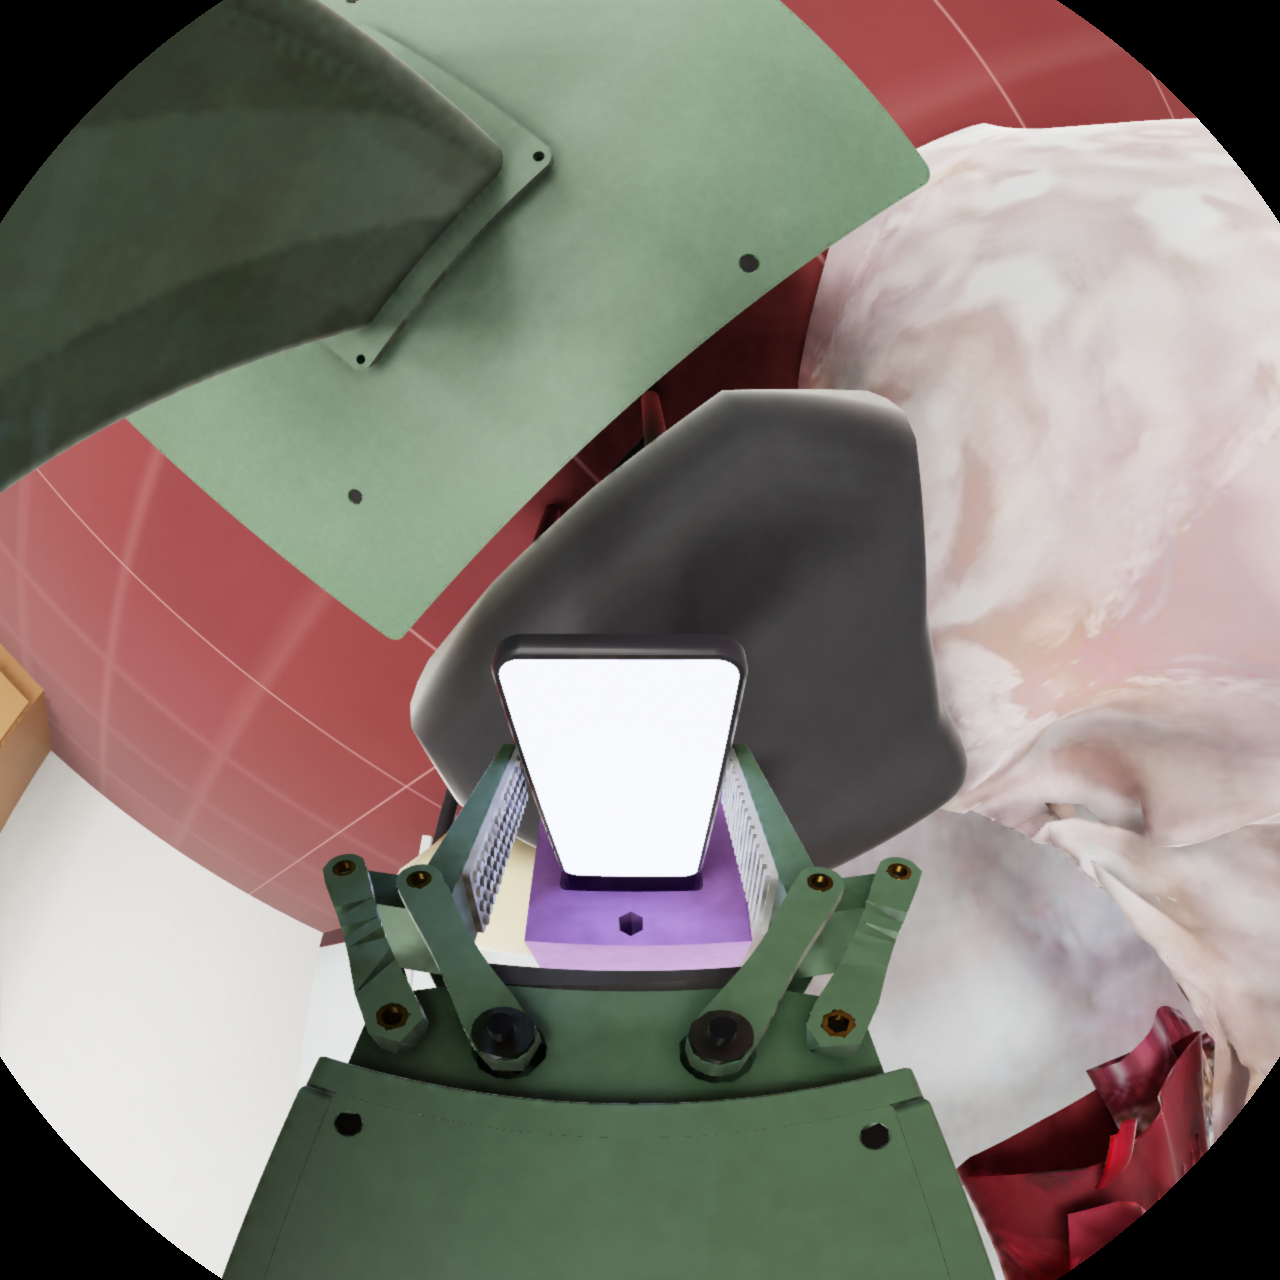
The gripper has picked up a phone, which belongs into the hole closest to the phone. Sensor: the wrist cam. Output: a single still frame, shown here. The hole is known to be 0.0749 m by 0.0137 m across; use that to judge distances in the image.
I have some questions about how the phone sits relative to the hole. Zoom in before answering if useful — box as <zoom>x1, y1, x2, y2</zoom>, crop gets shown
<zoom>340, 560, 790, 1010</zoom>
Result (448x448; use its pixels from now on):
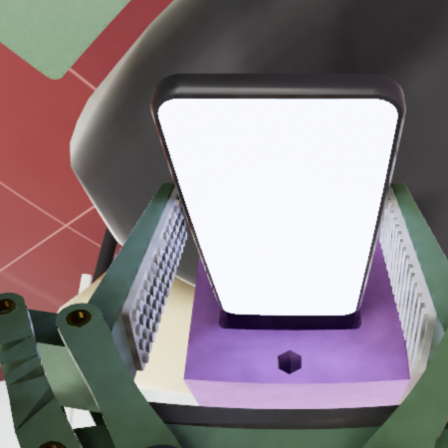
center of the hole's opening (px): (289, 318)
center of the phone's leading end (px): (289, 309)
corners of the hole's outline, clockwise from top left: (220, 305), (360, 306), (361, 328), (218, 328)
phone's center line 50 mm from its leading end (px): (287, 269)
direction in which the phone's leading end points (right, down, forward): [0.01, 0.72, 0.70]
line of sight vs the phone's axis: 20.7°
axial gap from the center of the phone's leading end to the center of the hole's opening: 1.1 cm
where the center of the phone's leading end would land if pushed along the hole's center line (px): (290, 318)
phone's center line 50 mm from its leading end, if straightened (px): (287, 258)
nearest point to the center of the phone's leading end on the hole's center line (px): (289, 309)
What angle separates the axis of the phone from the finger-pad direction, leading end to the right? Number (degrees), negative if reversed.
+0.8
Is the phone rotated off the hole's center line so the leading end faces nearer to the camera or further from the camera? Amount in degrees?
further, 6.0°
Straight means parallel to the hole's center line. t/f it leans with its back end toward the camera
true
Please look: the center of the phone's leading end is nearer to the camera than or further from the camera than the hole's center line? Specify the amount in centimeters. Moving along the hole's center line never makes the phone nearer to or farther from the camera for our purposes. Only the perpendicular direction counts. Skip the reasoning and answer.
0.0 cm
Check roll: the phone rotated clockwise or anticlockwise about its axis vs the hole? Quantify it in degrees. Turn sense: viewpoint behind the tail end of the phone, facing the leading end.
clockwise, 0.5°
